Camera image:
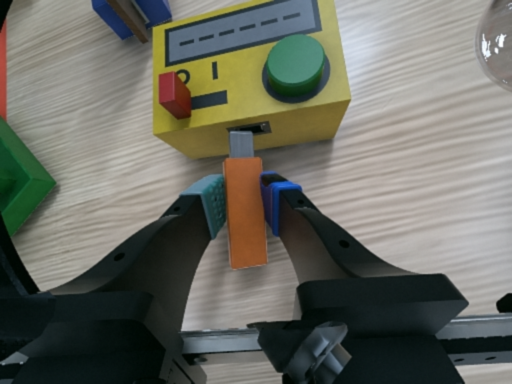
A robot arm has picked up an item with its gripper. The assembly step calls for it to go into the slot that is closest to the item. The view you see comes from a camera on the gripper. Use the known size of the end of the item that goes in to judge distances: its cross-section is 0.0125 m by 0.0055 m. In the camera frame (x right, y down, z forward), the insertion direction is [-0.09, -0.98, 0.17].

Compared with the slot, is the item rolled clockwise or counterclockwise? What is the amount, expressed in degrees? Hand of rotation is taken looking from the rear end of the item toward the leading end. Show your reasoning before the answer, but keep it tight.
Across its leading end, its midline runs from [228, 132] to [251, 132]
Matched to the slot, that would run from [228, 133] to [251, 130]
So it's rolled about 23° clockwise
Final answer: 23° clockwise
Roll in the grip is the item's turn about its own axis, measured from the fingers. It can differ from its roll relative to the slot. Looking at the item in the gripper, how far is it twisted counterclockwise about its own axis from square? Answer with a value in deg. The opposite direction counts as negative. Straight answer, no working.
-14
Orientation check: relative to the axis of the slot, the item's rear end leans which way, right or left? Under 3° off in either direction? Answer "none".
none
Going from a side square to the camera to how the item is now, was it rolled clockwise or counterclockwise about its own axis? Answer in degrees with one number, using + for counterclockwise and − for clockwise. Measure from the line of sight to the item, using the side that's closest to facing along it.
-10
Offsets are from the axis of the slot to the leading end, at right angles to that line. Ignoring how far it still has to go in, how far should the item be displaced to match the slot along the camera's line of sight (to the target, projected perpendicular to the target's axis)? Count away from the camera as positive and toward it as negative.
+8.3 mm
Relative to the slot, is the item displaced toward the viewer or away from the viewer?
Toward the viewer
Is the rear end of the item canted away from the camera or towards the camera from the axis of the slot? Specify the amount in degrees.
13° away
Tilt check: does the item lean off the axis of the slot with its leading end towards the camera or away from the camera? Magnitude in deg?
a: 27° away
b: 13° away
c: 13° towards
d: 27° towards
c
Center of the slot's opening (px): [249, 130]
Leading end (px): [240, 132]
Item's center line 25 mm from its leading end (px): [243, 179]
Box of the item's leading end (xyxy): [227, 130, 252, 133]
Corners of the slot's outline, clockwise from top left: [235, 129], [261, 125], [263, 131], [239, 135]
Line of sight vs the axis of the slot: 64°
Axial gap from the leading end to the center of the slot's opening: 4.6 mm
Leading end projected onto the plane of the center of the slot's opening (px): [239, 124]
